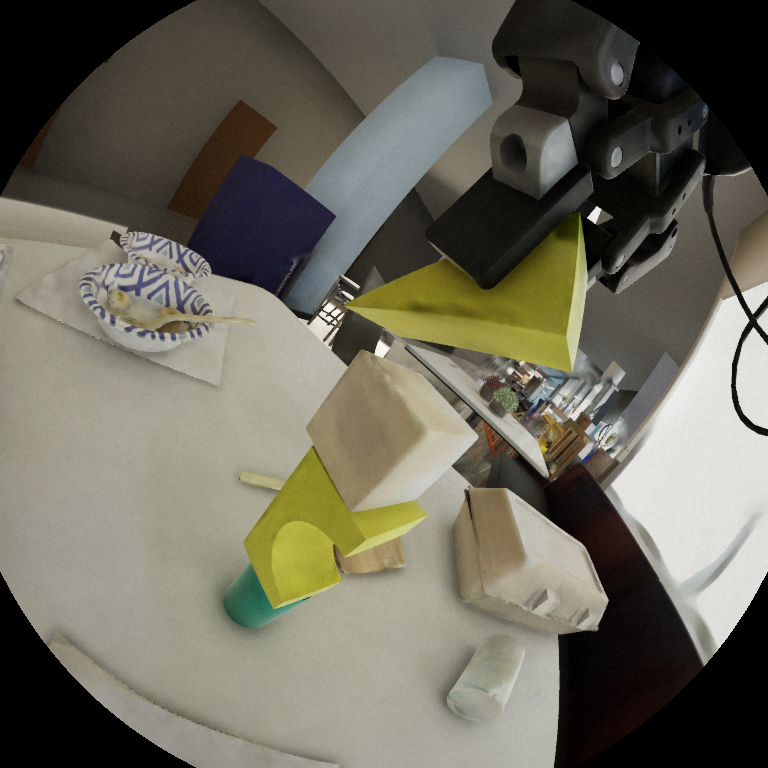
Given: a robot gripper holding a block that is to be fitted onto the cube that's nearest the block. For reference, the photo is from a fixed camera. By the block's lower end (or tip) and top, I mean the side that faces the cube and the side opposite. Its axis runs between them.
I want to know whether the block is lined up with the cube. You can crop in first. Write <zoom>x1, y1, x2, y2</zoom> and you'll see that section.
<zoom>260, 110, 630, 480</zoom>
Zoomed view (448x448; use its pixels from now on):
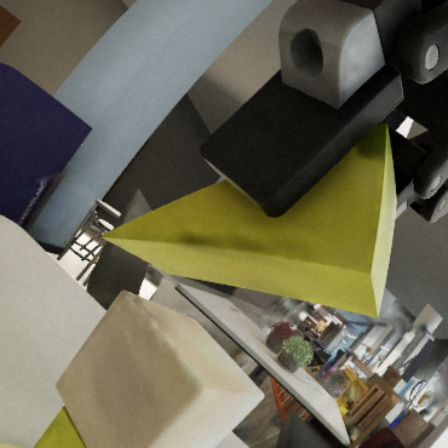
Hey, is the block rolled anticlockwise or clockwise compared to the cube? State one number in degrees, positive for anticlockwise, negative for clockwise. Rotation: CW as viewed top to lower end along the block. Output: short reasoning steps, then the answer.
Across its lower end, its midline runs from (139, 257) to (375, 300)
Matched to the cube, that would run from (139, 257) to (375, 300)
So it's rolled about 0°
So: 0
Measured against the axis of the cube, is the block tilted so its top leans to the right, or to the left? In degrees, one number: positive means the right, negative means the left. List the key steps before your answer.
Lower end at (237, 272)
10 mm back along its center line: (249, 231)
If it were straight, that would be at (266, 237)
The difference has a component of 17.3 px to the left
At about 4.55 px/mm, that's 17.3 / 4.55 = 3.8 mm
Its top leans asin(3.8 / 10) = 22° that way, so its lower end points to the right
So: -22
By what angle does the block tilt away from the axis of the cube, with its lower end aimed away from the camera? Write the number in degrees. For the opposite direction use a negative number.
-15
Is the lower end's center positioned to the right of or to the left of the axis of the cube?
left
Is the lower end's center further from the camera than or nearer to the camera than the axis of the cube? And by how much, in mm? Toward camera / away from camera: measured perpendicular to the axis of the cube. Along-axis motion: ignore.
5.8 mm further
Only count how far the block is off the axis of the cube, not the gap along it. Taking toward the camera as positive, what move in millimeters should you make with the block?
5.8 mm
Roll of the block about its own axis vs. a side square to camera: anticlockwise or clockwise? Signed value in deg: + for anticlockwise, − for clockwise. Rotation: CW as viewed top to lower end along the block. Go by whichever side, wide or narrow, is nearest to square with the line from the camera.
-29
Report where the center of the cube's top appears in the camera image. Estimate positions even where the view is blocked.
(199, 344)
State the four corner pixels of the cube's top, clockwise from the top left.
(120, 286), (195, 317), (267, 396), (206, 390)
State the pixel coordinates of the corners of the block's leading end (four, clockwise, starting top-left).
(101, 237), (370, 273), (378, 318), (170, 274)
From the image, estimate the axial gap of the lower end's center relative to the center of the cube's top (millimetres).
16.6
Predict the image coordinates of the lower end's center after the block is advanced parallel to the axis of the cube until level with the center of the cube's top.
(191, 329)
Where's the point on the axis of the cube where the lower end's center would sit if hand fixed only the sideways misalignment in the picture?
(250, 283)
